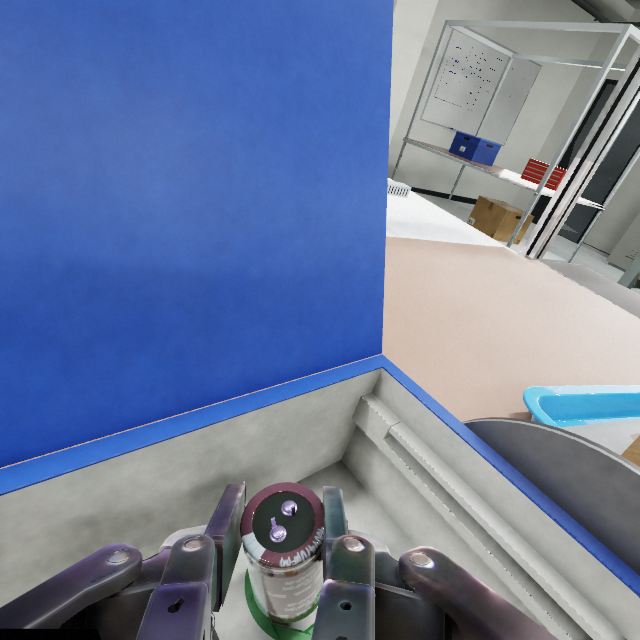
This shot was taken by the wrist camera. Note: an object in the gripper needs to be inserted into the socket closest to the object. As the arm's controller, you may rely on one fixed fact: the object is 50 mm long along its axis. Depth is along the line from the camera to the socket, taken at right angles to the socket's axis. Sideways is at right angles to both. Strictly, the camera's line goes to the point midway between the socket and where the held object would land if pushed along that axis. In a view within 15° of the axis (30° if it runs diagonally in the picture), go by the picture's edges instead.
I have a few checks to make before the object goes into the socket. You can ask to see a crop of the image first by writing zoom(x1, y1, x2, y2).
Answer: zoom(180, 430, 390, 640)
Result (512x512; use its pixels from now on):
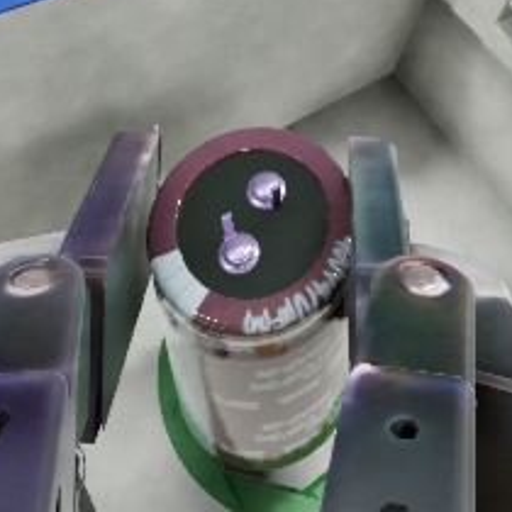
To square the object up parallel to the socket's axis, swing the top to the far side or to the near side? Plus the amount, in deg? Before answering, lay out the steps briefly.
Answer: Bottom at [267, 367]
50 mm back along its center line: [251, 203]
If it were straight, that would be at [345, 197]
The difference has a component of 45.1 px to the near side
At about 6.3 px/mm, that's 45.1 / 6.3 = 7.2 mm
Its top leans asin(7.2 / 50) = 8° that way, so its bottom points to the far side
Answer: 8 deg to the far side
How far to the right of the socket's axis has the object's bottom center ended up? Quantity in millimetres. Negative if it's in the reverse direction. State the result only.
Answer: -2.5
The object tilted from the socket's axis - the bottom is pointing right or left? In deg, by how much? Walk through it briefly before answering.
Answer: Bottom at [267, 367]
50 mm back along its center line: [251, 203]
If it were straight, that would be at [345, 197]
The difference has a component of 80.9 px left
At about 7.1 px/mm, that's 80.9 / 7.1 = 11.4 mm
Its top leans asin(11.4 / 50) = 13° that way, so its bottom points right
Answer: 13 deg right
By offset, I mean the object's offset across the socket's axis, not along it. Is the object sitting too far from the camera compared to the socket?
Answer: No
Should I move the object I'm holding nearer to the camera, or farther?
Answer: I should move it farther.
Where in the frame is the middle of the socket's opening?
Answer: [281, 371]
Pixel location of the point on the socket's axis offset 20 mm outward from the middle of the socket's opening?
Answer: [309, 312]
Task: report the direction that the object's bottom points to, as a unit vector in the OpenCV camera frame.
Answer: [0.00, 0.83, 0.55]
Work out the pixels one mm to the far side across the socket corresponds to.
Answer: 5.9
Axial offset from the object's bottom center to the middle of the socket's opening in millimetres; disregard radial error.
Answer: 6.2 mm
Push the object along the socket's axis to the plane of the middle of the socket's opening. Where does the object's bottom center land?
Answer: [259, 385]
